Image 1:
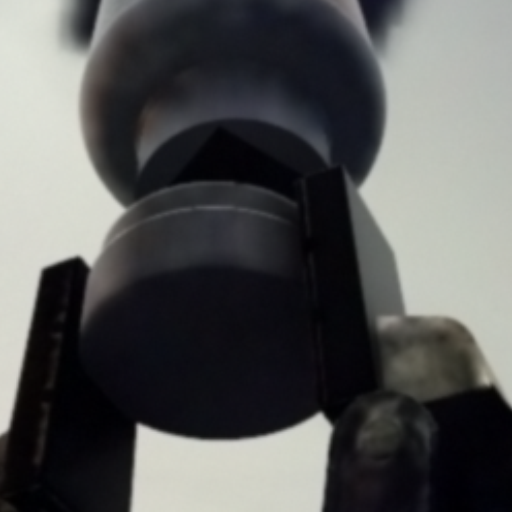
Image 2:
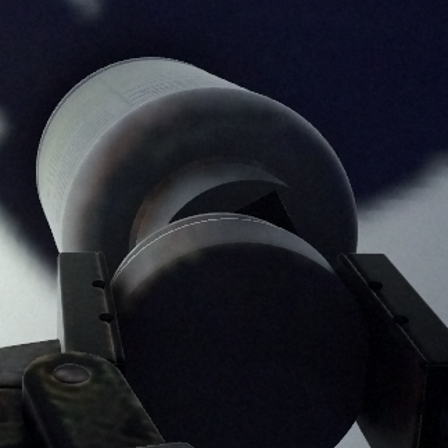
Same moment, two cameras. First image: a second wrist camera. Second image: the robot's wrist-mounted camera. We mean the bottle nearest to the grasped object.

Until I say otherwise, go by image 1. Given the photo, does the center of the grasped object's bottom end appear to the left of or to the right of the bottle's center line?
left
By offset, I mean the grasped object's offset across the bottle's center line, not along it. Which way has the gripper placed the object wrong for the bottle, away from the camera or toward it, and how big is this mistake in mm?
Away from the camera, 7.8 mm.
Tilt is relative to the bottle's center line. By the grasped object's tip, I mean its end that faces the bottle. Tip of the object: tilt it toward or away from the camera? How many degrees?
Away, 7°
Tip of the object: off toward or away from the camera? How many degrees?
Toward, 7°
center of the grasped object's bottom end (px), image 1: [215, 266]
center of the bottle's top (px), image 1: [235, 203]
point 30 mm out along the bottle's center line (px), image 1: [241, 351]
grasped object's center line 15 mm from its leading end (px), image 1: [216, 349]
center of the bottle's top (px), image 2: [246, 274]
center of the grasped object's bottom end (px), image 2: [215, 320]
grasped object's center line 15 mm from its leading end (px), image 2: [234, 365]
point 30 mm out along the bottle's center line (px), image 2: [307, 339]
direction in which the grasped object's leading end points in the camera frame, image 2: [0.02, -0.25, 0.97]
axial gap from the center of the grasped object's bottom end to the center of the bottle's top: 5.5 mm
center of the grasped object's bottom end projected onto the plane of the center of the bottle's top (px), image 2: [207, 308]
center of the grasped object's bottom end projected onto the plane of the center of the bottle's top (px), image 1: [215, 243]
